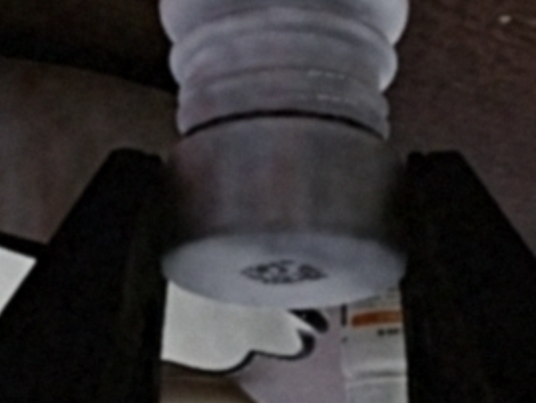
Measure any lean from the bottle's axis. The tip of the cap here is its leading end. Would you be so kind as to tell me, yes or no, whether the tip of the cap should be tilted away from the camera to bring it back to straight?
No
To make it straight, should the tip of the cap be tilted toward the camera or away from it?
The tip should be tilted 5° toward the camera.
